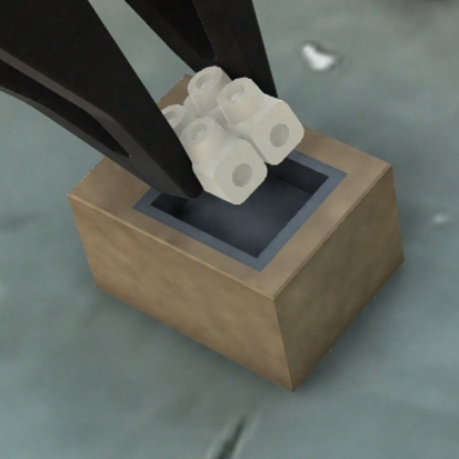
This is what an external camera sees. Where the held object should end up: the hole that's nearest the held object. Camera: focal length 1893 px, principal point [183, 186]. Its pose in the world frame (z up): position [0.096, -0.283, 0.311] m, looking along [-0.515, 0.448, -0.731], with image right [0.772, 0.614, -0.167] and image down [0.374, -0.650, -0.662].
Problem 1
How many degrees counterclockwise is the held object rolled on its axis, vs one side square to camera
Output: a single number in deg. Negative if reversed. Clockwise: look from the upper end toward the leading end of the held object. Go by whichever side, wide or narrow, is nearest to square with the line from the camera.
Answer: 18
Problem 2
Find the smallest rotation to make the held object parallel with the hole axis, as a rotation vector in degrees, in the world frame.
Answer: [-8, 20, 0]
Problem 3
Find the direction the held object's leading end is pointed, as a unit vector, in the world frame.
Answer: [0.35, 0.13, -0.93]
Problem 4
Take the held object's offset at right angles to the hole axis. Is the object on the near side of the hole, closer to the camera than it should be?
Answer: No
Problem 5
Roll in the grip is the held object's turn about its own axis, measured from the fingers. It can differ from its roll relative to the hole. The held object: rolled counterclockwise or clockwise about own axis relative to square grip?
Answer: Clockwise
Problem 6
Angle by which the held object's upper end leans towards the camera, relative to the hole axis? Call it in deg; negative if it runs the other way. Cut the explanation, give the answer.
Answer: -10
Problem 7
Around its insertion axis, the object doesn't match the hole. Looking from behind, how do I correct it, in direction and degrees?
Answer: Counter-clockwise by 10°
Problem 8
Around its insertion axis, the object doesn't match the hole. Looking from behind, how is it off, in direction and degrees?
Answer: Clockwise by 10°
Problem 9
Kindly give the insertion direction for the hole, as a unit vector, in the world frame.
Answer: [0.00, 0.00, -1.00]
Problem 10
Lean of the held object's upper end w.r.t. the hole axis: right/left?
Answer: Left
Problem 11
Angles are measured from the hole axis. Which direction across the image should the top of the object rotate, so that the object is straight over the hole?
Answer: Right
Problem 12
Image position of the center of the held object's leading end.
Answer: [237, 156]
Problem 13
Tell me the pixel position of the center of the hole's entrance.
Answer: [239, 191]
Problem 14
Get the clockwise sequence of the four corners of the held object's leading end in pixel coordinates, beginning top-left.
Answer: [237, 106], [307, 134], [237, 208], [170, 177]
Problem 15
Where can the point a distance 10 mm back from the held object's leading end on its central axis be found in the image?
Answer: [212, 121]
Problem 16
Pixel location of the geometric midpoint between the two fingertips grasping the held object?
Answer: [222, 149]
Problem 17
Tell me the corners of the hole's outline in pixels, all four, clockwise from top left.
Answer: [222, 128], [329, 176], [256, 258], [149, 205]
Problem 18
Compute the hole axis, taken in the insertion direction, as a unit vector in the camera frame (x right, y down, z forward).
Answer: [0.17, 0.66, 0.73]
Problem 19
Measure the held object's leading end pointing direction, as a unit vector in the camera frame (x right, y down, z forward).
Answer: [0.50, 0.66, 0.56]
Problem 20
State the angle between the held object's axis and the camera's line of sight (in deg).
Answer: 56
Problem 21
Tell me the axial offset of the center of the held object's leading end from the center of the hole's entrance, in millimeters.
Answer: 8.8
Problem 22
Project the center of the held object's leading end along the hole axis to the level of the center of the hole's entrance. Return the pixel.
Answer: [243, 185]
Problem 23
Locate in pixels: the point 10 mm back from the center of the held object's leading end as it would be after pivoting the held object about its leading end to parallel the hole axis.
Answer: [229, 121]
